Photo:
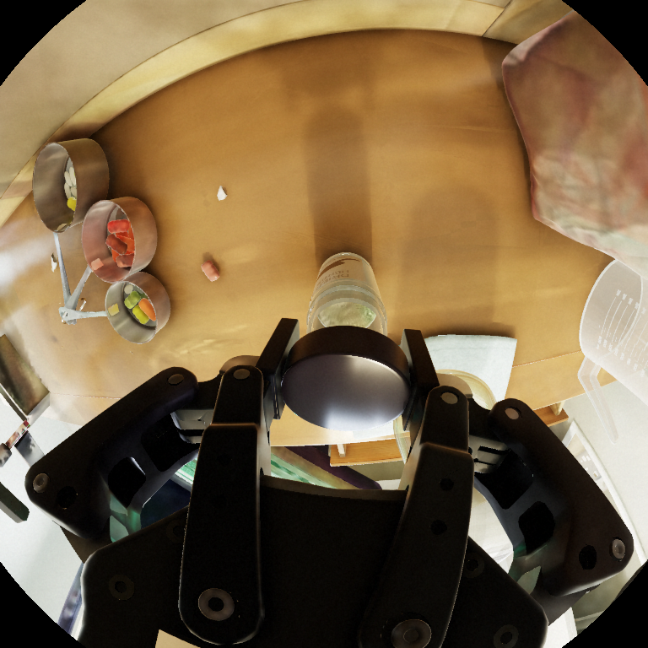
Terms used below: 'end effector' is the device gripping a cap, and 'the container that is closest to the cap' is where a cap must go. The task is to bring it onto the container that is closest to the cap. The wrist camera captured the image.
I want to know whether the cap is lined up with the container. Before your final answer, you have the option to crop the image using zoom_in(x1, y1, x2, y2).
zoom_in(220, 230, 460, 470)
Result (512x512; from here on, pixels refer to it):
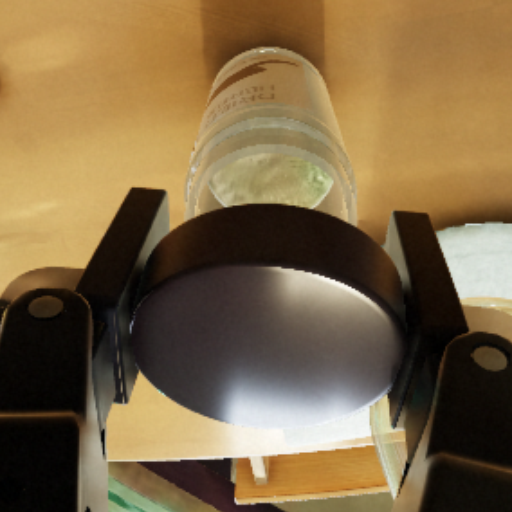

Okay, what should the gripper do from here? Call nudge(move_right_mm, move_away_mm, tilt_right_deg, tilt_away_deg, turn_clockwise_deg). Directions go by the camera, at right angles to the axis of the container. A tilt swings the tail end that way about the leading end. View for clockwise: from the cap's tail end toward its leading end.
nudge(0.0, 4.3, 4, -11, 0)
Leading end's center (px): [271, 304]
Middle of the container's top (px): [270, 224]
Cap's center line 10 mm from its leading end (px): [266, 351]
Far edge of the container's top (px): [271, 295]
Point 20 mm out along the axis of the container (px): [271, 276]
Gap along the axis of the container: 34.2 mm
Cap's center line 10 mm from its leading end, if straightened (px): [271, 343]
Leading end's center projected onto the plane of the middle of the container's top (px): [270, 207]
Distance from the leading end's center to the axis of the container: 4.3 mm
